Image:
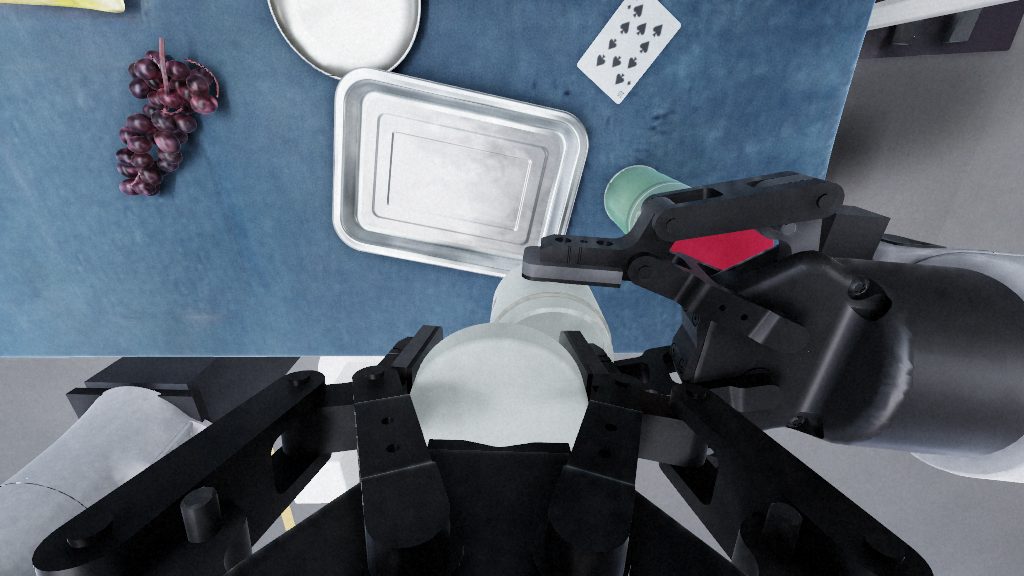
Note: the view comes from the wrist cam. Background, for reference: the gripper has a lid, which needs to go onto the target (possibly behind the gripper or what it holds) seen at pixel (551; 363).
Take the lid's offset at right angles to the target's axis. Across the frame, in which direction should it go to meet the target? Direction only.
right

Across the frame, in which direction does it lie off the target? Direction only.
left

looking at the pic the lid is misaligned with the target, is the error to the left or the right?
to the left

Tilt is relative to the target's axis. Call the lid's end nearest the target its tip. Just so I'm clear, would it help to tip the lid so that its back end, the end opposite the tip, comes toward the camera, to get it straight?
No

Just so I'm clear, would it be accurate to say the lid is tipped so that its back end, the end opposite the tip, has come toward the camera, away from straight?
Yes

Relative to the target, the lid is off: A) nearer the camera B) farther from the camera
A
